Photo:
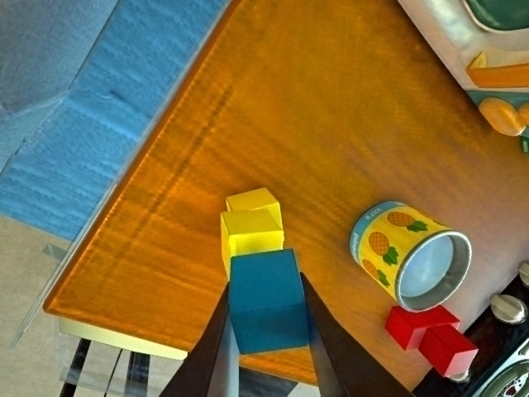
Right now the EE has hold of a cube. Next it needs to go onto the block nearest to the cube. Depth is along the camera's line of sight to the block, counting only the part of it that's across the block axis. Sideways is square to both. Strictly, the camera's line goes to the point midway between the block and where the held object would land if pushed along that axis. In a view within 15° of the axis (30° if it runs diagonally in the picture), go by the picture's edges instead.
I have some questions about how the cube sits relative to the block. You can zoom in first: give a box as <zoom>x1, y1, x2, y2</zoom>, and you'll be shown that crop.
<zoom>200, 200, 360, 360</zoom>
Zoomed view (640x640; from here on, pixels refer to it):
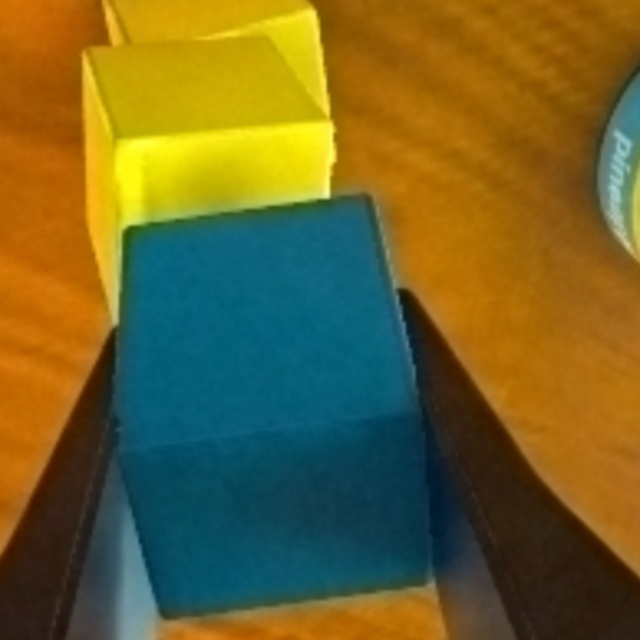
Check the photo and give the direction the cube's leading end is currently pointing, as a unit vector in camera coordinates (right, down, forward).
[-0.07, -0.53, 0.84]
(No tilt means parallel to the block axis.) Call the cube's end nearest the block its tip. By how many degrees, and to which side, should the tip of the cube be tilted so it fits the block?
15.2° to the left
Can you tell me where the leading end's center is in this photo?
(262, 296)
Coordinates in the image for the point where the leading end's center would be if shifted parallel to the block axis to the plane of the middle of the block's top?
(231, 232)
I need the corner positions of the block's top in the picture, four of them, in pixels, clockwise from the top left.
(113, 143), (337, 116), (325, 315), (118, 351)
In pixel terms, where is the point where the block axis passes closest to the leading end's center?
(256, 299)
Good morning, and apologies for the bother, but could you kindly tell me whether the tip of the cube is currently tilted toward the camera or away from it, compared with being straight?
Toward
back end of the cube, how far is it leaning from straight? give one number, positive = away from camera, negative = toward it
+5.2°
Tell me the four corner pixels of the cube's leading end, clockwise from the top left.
(120, 223), (373, 187), (389, 362), (164, 393)
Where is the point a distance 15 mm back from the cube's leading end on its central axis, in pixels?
(272, 402)
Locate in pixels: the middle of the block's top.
(226, 235)
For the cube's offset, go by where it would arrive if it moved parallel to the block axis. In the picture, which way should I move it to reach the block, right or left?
left
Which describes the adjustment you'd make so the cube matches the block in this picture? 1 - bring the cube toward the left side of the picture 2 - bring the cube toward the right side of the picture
1
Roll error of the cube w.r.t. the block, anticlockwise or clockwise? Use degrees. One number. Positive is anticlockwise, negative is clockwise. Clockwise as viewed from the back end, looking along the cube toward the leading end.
10.3
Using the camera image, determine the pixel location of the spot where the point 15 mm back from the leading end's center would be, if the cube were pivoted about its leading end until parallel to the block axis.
(302, 381)
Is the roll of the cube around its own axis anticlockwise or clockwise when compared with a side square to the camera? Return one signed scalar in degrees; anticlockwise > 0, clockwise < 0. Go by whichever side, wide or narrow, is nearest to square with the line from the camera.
3.0
